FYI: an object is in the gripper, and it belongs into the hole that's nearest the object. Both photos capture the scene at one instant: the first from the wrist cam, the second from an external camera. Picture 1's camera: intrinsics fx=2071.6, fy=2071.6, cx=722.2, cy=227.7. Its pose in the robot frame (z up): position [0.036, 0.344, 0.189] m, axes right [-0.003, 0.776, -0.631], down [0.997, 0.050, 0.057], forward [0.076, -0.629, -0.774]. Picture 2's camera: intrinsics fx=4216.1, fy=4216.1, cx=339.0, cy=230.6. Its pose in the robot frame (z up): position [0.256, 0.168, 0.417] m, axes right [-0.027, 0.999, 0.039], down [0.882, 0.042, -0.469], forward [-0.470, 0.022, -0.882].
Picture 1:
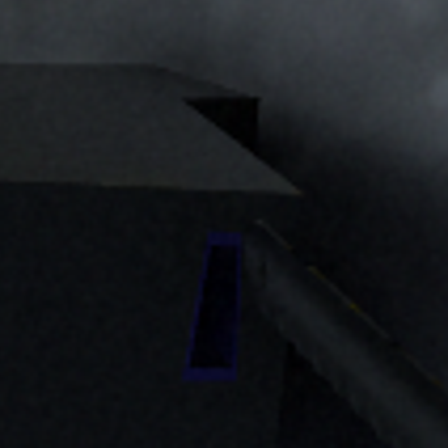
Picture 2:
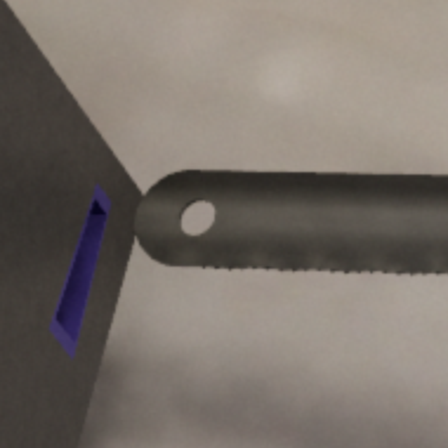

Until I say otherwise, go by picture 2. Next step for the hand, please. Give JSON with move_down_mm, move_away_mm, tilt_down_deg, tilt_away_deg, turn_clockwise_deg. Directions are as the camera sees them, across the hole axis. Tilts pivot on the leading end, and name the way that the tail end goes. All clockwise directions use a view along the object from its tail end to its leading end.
{"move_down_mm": 5.5, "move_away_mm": -4.8, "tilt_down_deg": 0, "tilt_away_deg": 0, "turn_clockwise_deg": 0}
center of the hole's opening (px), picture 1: (221, 307)
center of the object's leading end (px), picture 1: (248, 254)
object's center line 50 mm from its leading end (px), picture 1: (395, 397)
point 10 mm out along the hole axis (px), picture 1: (245, 332)
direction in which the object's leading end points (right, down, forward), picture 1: [-0.46, -0.25, 0.85]
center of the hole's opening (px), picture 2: (84, 270)
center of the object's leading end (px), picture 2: (137, 216)
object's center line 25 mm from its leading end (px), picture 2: (365, 222)
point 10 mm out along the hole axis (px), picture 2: (175, 272)
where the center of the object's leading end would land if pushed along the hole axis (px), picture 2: (107, 216)
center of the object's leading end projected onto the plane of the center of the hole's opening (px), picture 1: (240, 246)
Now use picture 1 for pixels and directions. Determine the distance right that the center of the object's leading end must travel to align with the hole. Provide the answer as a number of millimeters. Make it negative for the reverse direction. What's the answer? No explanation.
-2.6
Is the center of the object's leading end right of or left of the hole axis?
right
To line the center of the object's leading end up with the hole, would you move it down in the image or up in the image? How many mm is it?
down, 6.8 mm
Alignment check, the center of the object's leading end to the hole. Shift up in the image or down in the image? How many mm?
down, 6.8 mm
